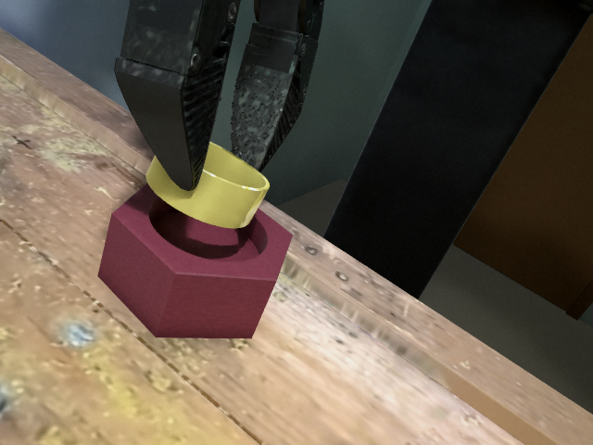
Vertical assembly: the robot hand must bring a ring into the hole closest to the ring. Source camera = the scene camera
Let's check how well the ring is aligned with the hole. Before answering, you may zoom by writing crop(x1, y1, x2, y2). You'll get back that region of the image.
crop(40, 50, 350, 360)
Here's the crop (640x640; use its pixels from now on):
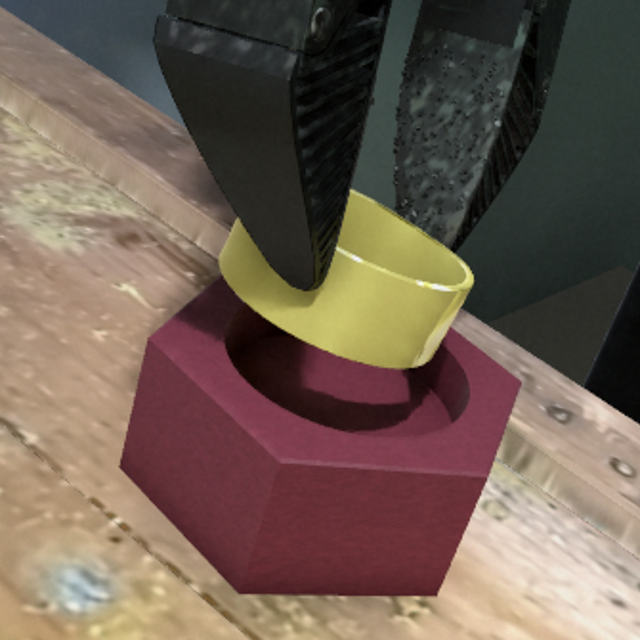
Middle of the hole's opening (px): [351, 359]
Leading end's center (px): [329, 305]
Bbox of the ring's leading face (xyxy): [218, 244, 431, 371]
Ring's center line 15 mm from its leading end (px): [358, 248]
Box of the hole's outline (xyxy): [224, 293, 470, 437]
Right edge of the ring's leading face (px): [433, 356]
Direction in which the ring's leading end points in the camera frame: [-0.49, 0.82, 0.30]
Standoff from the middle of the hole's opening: 10.1 mm
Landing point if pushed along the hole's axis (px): [317, 343]

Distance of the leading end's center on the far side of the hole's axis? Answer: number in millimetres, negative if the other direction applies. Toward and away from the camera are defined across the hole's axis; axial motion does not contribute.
2.5

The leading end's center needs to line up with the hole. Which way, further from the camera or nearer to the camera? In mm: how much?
2.5 mm nearer

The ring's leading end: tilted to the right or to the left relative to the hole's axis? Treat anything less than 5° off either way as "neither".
Left

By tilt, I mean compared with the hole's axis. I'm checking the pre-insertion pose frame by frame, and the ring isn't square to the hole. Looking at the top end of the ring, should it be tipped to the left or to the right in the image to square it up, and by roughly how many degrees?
To the left, about 9°

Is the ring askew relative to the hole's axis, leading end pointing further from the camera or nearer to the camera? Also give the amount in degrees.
8° nearer

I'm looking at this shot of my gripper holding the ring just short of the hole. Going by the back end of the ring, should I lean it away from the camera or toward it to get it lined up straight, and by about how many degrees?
Toward the camera, 8°
